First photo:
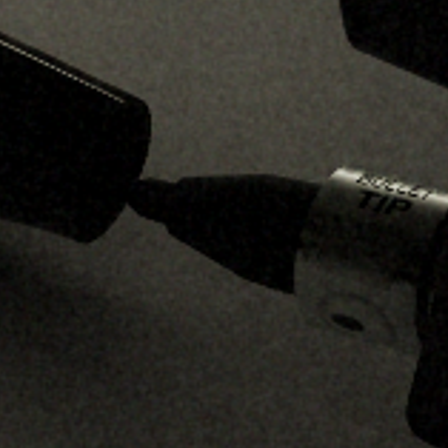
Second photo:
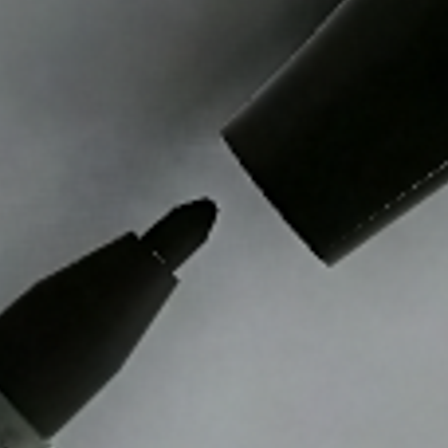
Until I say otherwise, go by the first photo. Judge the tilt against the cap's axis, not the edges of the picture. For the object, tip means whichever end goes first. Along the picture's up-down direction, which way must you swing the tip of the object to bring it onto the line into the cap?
Upward

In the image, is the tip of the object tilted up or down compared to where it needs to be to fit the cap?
down

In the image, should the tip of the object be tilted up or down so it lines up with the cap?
up

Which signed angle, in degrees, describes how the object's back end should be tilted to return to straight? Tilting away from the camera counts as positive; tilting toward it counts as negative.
+9°

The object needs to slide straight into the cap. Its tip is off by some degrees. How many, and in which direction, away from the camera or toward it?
9 degrees, away from the camera.

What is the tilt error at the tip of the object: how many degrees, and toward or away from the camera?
9° away from the camera

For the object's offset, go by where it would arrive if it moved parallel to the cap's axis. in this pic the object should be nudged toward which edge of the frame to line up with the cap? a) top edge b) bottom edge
a

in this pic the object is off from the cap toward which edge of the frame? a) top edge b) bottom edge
b

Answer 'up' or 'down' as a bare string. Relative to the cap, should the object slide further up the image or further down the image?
up

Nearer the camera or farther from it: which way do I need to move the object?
Farther from it.
